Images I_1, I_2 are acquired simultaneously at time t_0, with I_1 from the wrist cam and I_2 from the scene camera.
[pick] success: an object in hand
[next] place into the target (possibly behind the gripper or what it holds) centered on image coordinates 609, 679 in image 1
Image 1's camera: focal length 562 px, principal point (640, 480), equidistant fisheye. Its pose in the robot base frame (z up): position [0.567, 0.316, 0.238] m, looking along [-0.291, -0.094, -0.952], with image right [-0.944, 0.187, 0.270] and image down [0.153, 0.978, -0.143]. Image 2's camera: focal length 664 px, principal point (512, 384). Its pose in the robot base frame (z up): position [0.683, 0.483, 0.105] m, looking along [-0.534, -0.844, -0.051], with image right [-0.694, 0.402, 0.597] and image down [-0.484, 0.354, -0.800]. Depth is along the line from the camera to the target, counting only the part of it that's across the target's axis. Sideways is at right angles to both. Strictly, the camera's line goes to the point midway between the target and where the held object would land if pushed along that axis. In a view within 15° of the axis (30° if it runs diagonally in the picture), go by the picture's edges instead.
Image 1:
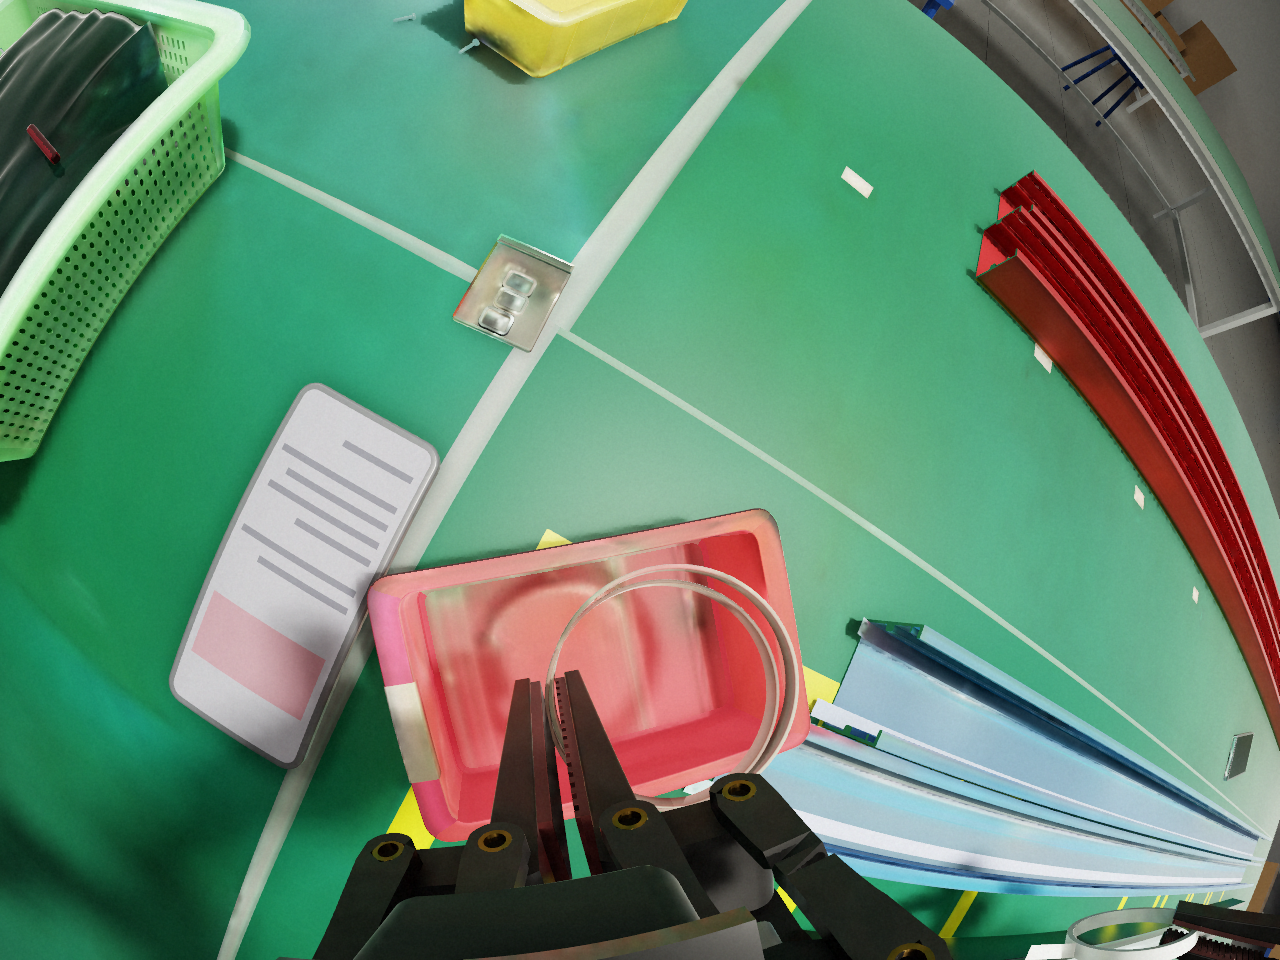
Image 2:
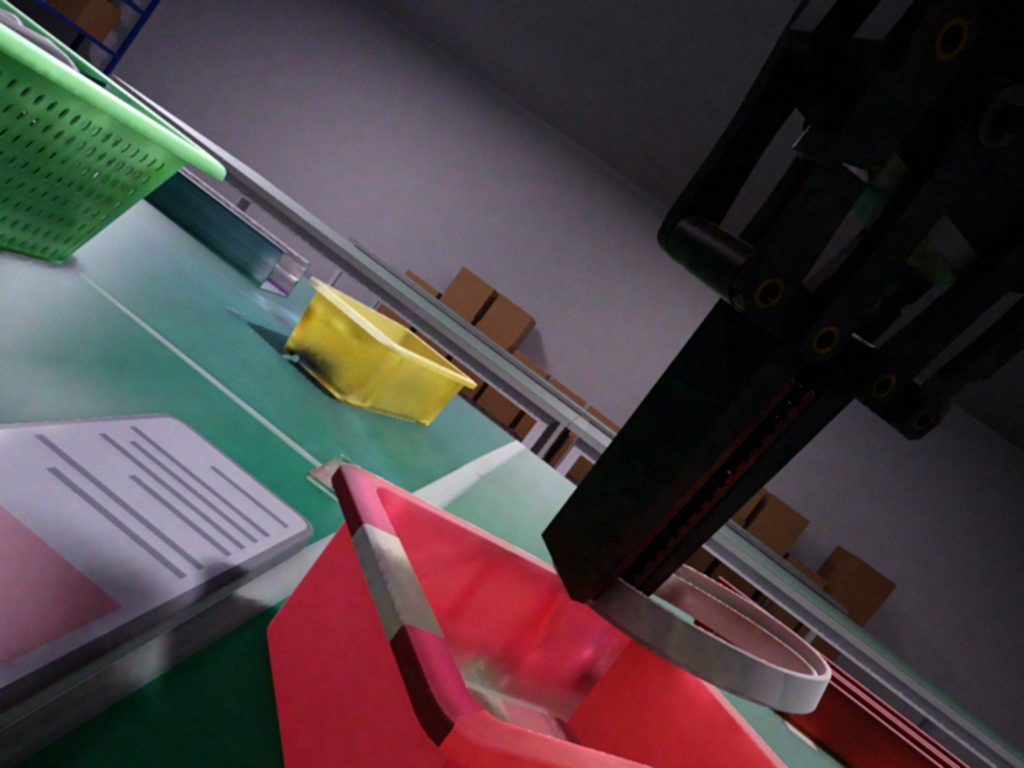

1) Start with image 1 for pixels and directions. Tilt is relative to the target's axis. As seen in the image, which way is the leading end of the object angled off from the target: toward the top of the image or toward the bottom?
bottom
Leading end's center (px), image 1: (664, 691)
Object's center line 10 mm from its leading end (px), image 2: (685, 597)
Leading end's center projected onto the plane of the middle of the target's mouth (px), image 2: (635, 673)
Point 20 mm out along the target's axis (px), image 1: (623, 692)
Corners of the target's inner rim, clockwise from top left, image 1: (394, 594), (755, 526), (790, 734), (453, 826)
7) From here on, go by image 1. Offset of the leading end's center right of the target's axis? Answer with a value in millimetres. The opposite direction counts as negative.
+14.7
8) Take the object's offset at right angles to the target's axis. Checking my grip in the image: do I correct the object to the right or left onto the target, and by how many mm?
Left, 14.7 mm
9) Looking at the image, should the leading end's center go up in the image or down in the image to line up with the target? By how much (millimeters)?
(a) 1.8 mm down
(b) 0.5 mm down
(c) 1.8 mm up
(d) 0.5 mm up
c
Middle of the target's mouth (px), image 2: (595, 648)
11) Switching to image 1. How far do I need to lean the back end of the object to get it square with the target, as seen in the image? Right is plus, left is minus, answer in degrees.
9°
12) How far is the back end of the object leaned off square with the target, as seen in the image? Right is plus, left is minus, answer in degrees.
-9°
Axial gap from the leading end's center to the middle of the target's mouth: 15.7 mm
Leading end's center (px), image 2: (669, 629)
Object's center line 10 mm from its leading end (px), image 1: (669, 695)
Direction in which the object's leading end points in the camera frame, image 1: [-0.12, 0.26, 0.96]
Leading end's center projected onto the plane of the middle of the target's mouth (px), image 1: (650, 682)
